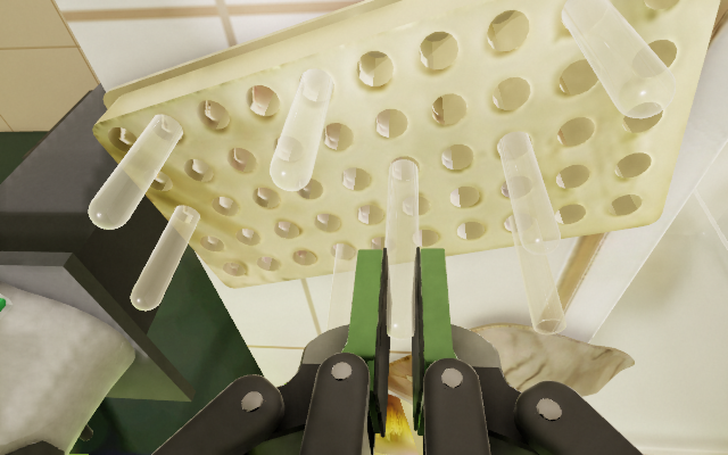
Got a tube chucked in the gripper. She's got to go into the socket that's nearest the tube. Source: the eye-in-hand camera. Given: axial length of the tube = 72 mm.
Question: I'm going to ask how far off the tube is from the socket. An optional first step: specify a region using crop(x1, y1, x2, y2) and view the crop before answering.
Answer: crop(350, 130, 480, 260)
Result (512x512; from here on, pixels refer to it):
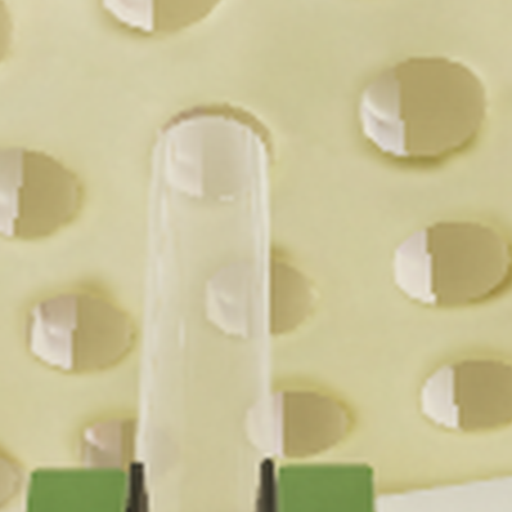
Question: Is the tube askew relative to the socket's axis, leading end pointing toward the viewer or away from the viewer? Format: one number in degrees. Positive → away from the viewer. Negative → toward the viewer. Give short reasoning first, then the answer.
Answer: Leading end at [209, 158]
30 mm back along its center line: [205, 378]
If it were straight, that would be at [206, 377]
The difference has a component of 1.4 px away from the viewer
At about 7.79 px/mm, that's 1.4 / 7.79 = 0.2 mm
Its tail end leans asin(0.2 / 30) = 0° that way
=> 0
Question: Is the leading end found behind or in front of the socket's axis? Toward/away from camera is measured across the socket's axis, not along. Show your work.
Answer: Leading end at [209, 158], socket at [213, 151]
Gap along the axis ≈ 3.4 mm
Pushed straight in, it lands at [209, 136]
Its miss has a component of 15.0 px toward the viewer
Scale that way ≈ 7.73 px/mm
Offset = 15.0 / 7.73 = 1.9 mm
=> In front
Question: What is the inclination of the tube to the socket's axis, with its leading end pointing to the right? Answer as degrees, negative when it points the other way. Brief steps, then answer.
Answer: Leading end at [209, 158]
30 mm back along its center line: [205, 378]
If it were straight, that would be at [206, 377]
The difference has a component of 0.9 px to the left
At about 11.55 px/mm, that's 0.9 / 11.55 = 0.1 mm
Its tail end leans asin(0.1 / 30) = 0° that way
=> 0
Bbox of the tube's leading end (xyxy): [153, 113, 266, 201]
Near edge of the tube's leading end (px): [210, 112]
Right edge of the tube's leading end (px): [267, 158]
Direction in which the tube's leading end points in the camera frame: [0.07, -0.74, 0.67]
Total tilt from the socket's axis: 0 degrees
